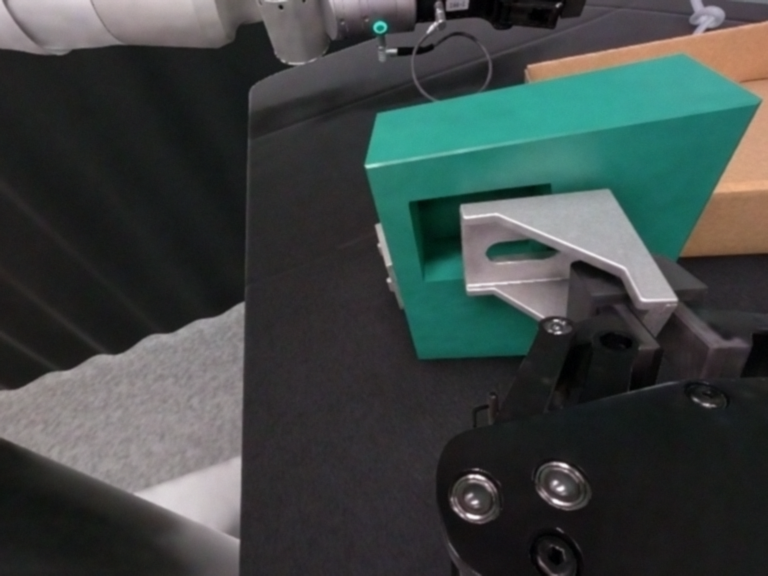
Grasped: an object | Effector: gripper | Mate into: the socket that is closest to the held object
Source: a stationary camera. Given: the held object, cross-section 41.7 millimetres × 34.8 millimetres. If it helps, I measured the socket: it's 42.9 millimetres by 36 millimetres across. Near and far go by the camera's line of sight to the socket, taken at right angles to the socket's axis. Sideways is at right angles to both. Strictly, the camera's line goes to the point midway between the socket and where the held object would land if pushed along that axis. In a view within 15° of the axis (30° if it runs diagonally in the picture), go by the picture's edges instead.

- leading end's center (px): (526, 236)
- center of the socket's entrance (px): (481, 239)
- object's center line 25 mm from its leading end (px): (544, 297)
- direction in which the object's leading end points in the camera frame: [0.08, -0.76, 0.65]
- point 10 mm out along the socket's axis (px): (484, 260)
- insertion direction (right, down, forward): [0.08, -0.74, 0.67]
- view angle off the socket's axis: 41°
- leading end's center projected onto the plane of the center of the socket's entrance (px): (526, 235)

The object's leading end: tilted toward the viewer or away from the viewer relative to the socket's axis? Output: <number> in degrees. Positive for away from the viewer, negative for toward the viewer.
-1

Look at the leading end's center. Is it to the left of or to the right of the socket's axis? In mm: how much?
right, 13.7 mm

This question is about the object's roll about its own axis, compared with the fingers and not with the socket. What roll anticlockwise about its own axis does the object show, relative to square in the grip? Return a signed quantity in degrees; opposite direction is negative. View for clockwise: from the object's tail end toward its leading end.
0

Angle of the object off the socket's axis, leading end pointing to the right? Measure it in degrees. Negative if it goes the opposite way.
1

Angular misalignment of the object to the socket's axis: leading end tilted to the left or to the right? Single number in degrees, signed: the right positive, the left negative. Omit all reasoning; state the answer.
1
